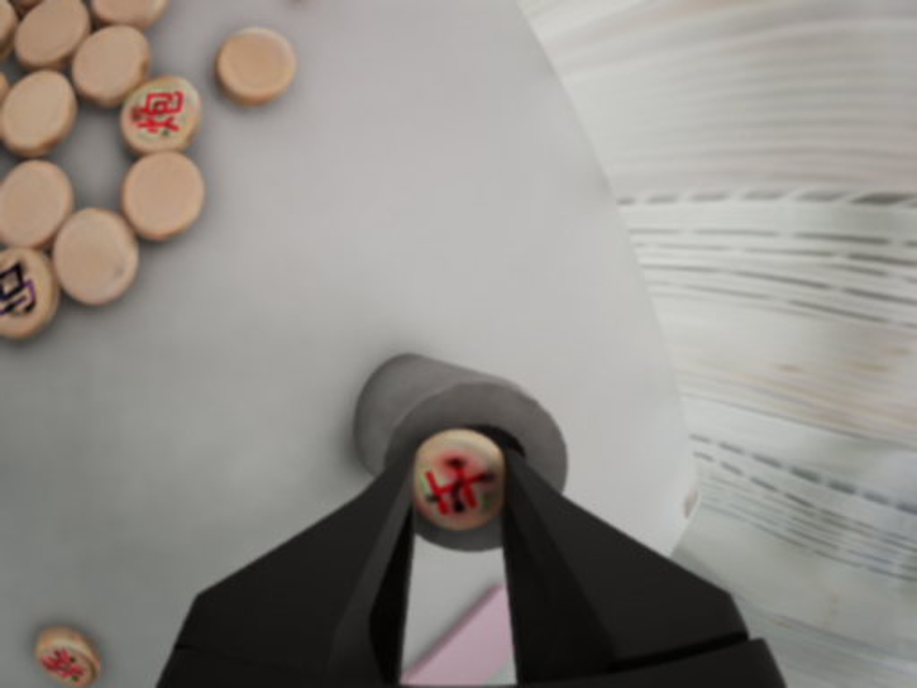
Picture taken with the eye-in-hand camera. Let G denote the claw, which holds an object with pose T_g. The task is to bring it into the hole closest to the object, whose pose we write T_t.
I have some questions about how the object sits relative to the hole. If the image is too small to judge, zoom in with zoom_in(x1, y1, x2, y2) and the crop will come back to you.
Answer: zoom_in(390, 330, 620, 560)
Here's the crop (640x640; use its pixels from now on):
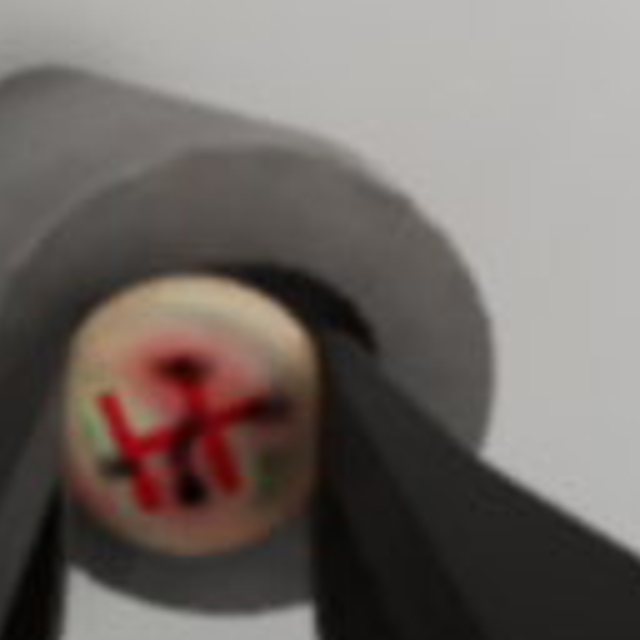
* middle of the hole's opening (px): (240, 401)
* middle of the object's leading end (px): (190, 399)
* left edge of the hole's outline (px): (92, 420)
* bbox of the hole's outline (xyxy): [91, 261, 387, 529]
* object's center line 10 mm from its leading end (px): (191, 431)
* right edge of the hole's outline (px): (387, 379)
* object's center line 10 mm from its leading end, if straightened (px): (193, 441)
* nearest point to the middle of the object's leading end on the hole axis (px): (243, 417)
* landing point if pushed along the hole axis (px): (188, 384)
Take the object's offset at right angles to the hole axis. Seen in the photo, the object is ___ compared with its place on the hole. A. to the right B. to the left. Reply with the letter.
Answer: B
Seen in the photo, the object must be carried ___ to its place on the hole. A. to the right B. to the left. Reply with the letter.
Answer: A
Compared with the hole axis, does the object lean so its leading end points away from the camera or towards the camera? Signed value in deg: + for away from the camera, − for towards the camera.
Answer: 6
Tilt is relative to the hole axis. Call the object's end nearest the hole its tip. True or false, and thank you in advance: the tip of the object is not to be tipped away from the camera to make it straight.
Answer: True
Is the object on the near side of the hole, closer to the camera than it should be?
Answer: Yes
